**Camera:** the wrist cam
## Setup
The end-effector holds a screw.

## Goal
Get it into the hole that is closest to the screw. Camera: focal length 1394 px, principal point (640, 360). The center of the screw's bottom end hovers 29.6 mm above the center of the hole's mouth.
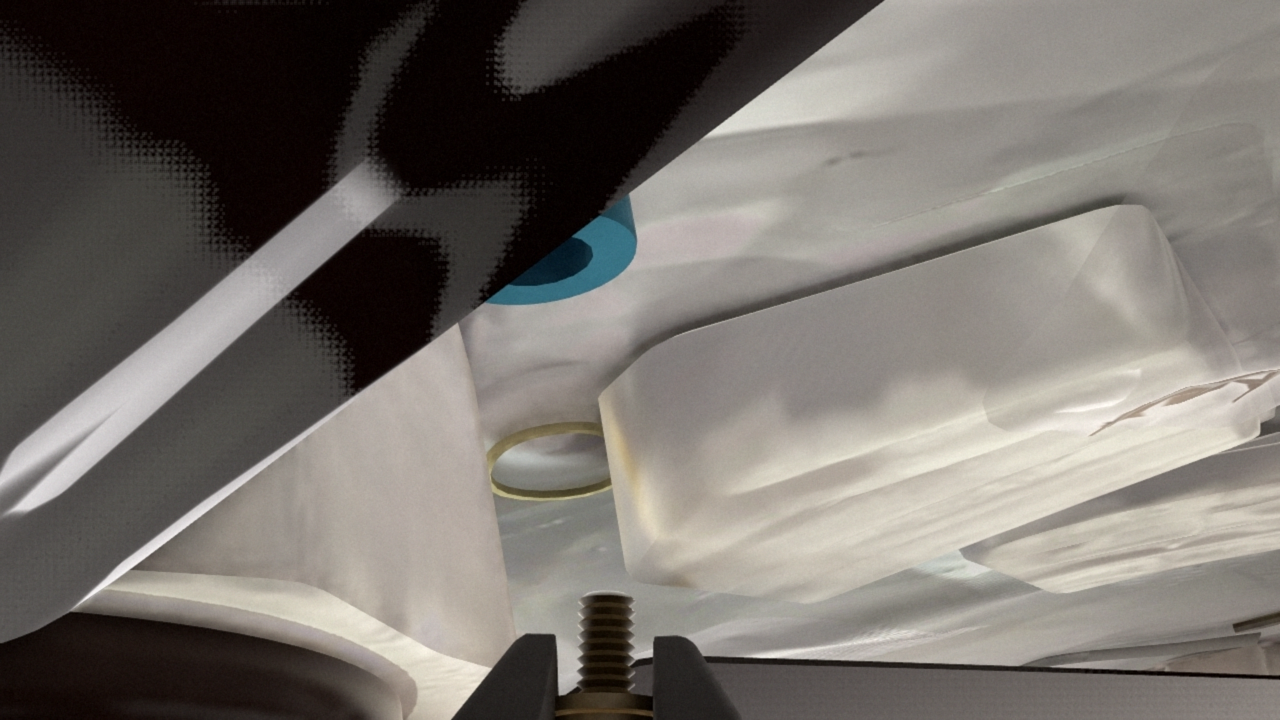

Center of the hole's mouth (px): (538, 261)
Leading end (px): (606, 595)
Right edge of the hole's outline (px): (593, 252)
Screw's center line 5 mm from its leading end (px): (606, 654)
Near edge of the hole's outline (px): (534, 235)
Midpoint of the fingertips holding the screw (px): (605, 693)
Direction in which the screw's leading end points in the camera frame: [0.00, -0.92, 0.38]
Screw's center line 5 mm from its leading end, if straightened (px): (615, 653)
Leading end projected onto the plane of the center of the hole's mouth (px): (558, 288)
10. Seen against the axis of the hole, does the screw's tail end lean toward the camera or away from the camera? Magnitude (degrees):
0°
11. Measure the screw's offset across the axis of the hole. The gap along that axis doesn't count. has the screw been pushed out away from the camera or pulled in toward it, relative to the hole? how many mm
pushed out away from the camera, 6.1 mm
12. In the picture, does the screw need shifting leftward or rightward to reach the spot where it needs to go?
It needs shifting leftward.
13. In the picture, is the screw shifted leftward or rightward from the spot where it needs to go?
It's shifted rightward.
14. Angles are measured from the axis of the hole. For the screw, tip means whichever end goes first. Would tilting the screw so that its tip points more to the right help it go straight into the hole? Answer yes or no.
no
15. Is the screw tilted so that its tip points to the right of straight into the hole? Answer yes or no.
yes
